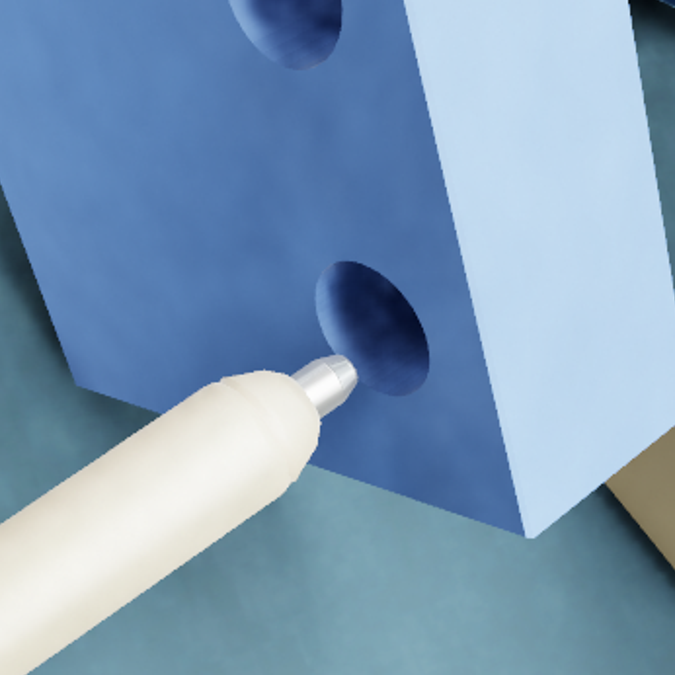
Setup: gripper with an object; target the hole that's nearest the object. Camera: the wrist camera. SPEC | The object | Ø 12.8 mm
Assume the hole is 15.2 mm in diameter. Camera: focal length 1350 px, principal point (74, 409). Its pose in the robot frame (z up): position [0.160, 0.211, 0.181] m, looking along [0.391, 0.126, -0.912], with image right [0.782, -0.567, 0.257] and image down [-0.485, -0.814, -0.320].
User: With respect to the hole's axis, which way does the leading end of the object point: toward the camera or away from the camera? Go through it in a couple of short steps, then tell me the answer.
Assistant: If it were straight, the object would be seen about 56° from end-on
It's seen about 69° from end-on
Its tail end leans 69 - 56 = 13° away from the camera, so its leading end points toward the camera
Final answer: toward
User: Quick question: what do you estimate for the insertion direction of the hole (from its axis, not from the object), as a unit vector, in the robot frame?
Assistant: [1.00, 0.00, 0.00]
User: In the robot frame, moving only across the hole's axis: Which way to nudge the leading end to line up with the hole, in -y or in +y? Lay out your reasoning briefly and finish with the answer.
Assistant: Move down in the image ≈ -1.9 mm, along [0.00, -1.00, -0.05]
Move away from the camera ≈ 0.2 mm, along [0.00, 0.05, -1.00]
y: -1.9 × -1.0 + 0.2 × 0.05 = 1.9 mm
Final answer: +y
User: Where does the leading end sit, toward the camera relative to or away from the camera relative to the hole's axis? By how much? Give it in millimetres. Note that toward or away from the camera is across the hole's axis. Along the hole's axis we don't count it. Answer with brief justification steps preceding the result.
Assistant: Leading end at (348, 367), hole at (370, 329)
Gap along the axis ≈ 4.7 mm
Pushed straight in, it lands at (382, 345)
Its miss has a component of 1.1 px toward the camera
Scale that way ≈ 5.89 px/mm
Offset = 1.1 / 5.89 = 0.2 mm
Final answer: toward, 0.2 mm
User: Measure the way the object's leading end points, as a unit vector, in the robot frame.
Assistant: [0.98, 0.00, 0.21]
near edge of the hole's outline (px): (409, 303)
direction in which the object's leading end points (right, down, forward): [0.82, -0.54, 0.19]
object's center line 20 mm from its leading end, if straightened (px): (197, 469)
